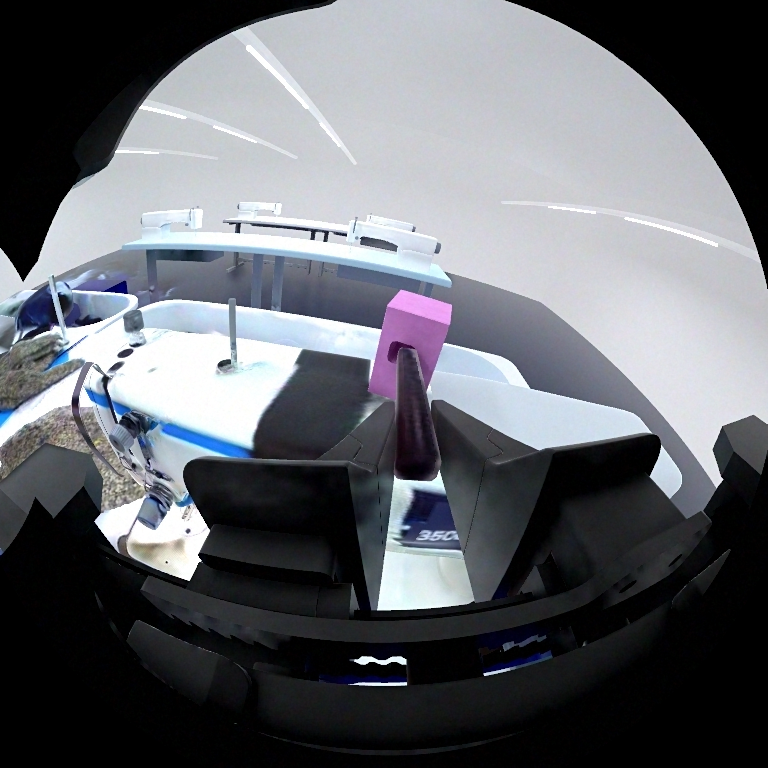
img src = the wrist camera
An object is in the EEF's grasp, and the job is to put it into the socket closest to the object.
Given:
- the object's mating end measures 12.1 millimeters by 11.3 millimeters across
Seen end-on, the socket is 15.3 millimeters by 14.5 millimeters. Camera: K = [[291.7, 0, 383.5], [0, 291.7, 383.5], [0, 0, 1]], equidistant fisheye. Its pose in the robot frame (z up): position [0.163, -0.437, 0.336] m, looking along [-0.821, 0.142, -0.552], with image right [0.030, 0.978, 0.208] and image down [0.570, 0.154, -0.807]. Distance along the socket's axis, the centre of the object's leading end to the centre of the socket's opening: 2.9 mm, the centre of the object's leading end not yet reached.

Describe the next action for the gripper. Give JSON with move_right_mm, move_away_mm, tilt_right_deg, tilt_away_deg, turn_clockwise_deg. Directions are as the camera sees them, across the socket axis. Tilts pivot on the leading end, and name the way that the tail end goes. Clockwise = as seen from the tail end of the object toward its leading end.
{"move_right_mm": -3.2, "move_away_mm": 2.2, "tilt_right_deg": -11, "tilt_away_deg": 5, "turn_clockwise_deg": 7}

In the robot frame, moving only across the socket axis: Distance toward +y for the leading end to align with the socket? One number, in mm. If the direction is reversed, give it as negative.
-3.3

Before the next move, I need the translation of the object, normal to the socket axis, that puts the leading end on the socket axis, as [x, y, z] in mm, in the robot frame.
[-0.9, -3.3, -1.8]

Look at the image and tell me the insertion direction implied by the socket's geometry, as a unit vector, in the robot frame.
[-0.96, 0.27, 0.00]

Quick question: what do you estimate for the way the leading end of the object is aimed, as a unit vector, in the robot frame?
[-1.00, 0.07, -0.06]

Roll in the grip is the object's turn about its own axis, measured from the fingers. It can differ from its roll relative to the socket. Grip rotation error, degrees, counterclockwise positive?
-8°

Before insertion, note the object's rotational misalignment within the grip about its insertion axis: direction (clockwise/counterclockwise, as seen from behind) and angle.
Clockwise, 8°

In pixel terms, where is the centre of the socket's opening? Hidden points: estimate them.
[401, 354]

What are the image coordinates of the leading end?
[406, 355]

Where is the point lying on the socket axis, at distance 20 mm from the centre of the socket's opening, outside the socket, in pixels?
[393, 370]

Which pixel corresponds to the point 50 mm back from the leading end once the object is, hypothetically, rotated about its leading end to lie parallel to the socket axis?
[386, 405]

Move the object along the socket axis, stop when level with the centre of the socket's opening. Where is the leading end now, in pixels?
[407, 353]
